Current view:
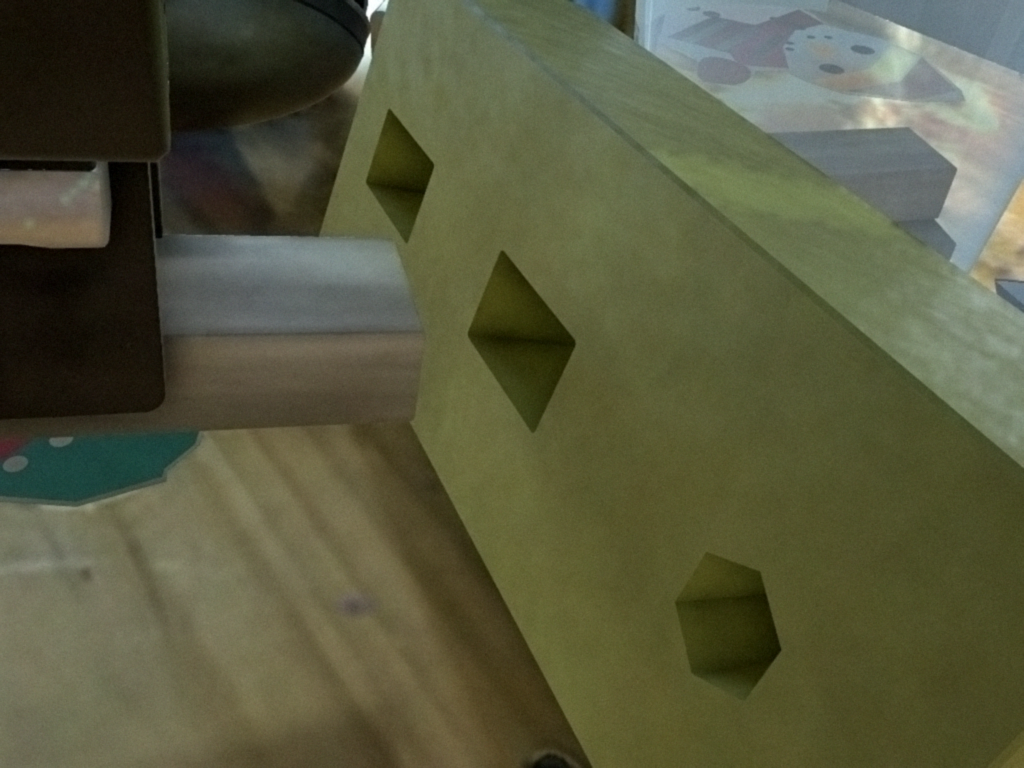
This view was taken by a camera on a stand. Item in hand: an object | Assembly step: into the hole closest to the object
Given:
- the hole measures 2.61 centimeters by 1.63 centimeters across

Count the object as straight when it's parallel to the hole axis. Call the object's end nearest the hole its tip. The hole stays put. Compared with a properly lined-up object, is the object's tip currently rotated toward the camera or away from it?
The tip is rotated 13° toward the camera.

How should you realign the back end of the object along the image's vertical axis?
Tilt it up
